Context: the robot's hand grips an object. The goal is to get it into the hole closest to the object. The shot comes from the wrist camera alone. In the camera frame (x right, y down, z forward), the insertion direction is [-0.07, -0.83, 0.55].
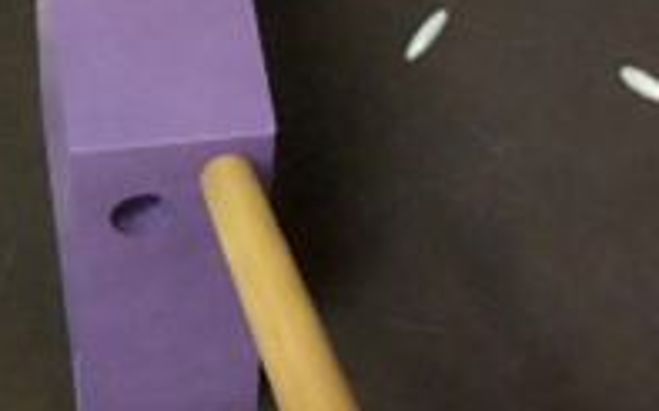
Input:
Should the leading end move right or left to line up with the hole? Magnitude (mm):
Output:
8.3 mm left
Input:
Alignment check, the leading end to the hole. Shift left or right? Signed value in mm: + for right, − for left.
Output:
-8.3
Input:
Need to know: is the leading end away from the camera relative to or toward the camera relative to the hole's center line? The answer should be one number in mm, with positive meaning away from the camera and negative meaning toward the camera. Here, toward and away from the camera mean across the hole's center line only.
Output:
-6.1
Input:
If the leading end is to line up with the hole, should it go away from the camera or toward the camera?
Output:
away
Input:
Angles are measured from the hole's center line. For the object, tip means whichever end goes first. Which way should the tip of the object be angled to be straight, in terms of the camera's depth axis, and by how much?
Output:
Toward the camera, 15°
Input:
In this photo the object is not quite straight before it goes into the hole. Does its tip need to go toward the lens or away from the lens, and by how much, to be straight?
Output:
Toward the lens, 15°
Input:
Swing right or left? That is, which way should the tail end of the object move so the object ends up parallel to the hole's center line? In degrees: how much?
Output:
7° left
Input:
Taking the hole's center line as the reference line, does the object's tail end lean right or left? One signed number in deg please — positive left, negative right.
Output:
-7
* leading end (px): (225, 172)
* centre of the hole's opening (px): (143, 215)
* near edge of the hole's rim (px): (139, 194)
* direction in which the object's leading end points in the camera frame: [-0.14, -0.64, 0.76]
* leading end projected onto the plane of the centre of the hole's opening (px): (223, 162)
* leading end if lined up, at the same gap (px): (145, 225)
